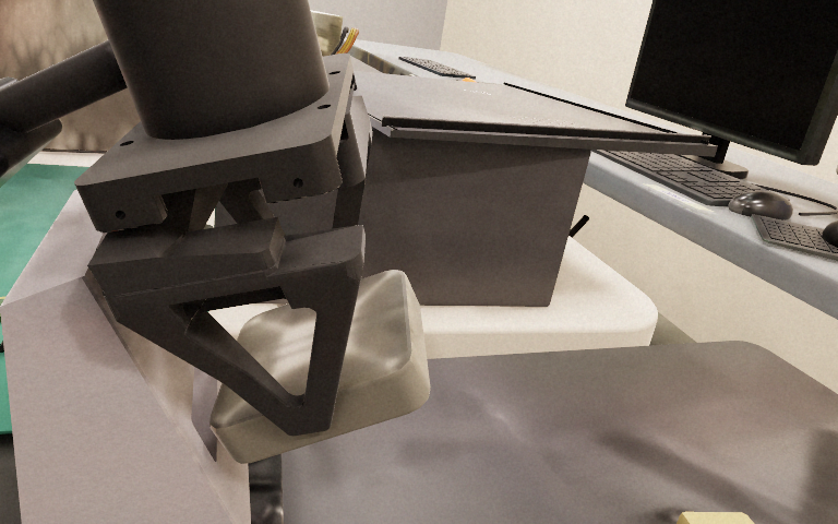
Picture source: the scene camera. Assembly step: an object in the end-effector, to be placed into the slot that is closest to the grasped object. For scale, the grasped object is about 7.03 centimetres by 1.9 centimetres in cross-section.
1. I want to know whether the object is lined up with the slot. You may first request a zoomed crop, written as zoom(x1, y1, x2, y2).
zoom(150, 154, 520, 524)
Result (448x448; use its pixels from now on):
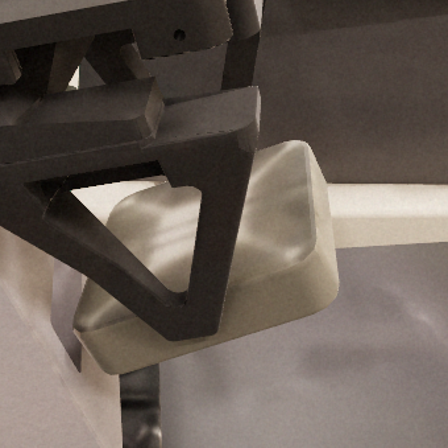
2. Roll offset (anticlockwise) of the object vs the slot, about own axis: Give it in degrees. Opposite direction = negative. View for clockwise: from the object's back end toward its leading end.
0
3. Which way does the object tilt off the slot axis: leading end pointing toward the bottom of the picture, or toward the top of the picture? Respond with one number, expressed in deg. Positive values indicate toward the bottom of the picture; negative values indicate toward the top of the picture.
-3
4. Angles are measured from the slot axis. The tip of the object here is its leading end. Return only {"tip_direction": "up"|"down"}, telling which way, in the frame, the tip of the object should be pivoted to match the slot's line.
{"tip_direction": "down"}
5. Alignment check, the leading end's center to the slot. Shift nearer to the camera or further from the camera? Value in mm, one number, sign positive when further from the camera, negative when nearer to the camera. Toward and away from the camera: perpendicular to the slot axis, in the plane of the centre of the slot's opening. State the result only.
5
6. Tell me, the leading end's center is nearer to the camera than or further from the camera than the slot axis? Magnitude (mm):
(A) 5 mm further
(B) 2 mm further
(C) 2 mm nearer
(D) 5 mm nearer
D
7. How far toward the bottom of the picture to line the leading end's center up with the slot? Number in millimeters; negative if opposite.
-5
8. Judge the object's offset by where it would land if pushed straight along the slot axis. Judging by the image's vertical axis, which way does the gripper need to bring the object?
Up
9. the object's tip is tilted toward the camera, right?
no
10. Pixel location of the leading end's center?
(105, 281)
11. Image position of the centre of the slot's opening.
(68, 278)
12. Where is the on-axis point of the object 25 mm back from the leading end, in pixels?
(175, 258)
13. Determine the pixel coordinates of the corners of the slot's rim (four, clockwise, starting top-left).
(58, 199), (82, 244), (81, 376), (50, 323)
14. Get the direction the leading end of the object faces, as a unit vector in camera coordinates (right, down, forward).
[-0.94, 0.32, 0.14]
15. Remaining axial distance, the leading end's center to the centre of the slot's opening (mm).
12 mm
